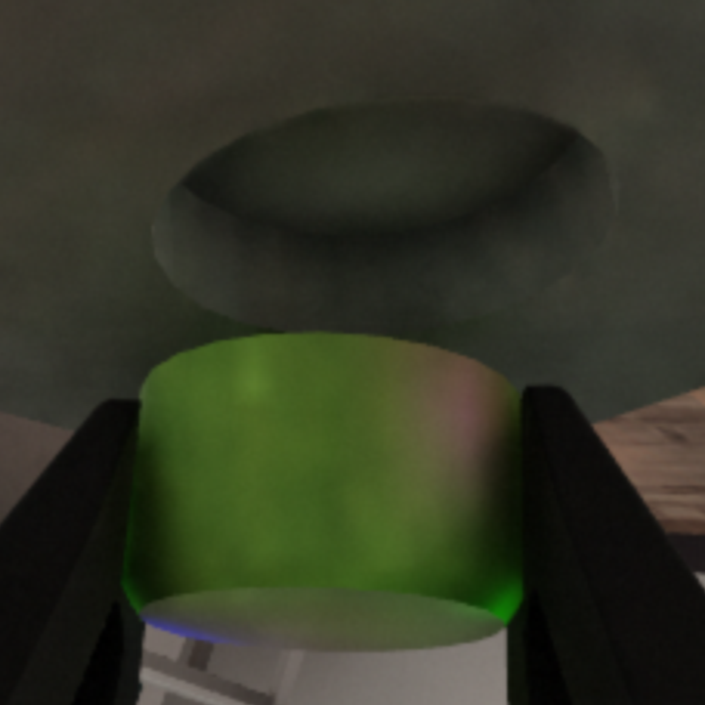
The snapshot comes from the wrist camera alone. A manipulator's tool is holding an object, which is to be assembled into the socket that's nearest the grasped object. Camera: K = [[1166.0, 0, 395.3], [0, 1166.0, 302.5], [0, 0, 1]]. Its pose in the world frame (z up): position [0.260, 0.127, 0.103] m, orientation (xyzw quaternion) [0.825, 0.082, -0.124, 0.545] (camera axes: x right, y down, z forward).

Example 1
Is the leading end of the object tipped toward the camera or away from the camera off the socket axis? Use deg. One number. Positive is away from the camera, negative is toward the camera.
-1.1
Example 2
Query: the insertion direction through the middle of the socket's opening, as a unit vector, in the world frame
[-0.39, -0.06, -0.92]
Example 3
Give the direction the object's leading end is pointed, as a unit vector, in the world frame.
[-0.27, -0.03, -0.96]
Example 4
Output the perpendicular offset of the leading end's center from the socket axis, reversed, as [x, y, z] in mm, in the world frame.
[4.8, 12.1, -2.8]
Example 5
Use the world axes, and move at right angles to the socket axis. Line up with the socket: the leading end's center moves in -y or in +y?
+y
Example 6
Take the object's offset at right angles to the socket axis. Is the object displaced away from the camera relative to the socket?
Yes
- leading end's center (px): x=333, y=408
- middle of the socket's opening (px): x=388, y=237
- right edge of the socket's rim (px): x=618, y=213
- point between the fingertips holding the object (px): x=332, y=440
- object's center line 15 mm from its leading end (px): x=324, y=596
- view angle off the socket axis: 60.6°
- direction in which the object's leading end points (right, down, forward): [0.02, -0.91, 0.42]
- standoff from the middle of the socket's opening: 8.4 mm
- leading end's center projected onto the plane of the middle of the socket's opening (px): x=324, y=314
